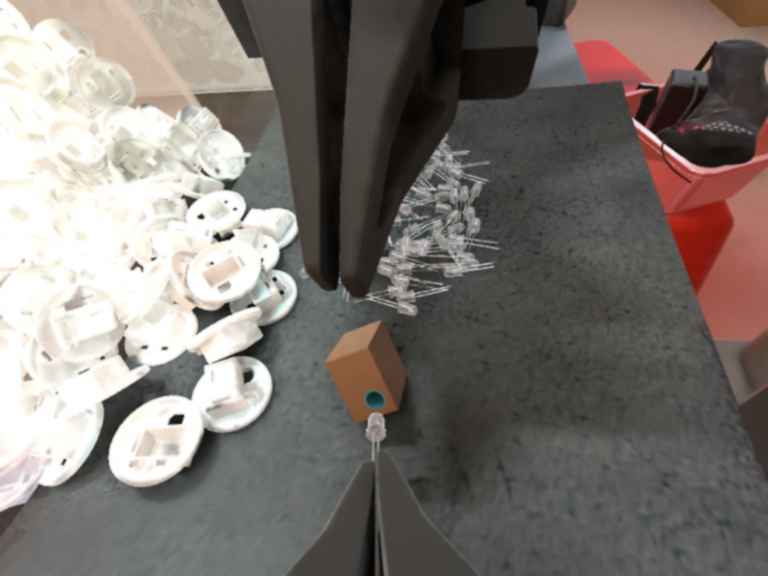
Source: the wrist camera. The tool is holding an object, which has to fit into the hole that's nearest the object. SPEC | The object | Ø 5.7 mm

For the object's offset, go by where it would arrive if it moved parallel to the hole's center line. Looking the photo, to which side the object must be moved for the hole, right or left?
Left
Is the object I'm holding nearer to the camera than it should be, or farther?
It's nearer than it should be.
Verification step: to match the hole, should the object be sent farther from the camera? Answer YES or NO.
YES
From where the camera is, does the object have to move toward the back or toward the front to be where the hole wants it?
back
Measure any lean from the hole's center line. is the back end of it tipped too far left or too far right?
right
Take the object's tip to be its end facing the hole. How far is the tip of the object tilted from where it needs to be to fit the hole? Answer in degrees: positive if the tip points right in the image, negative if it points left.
-9°
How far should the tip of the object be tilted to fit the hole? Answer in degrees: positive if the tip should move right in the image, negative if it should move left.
+9°
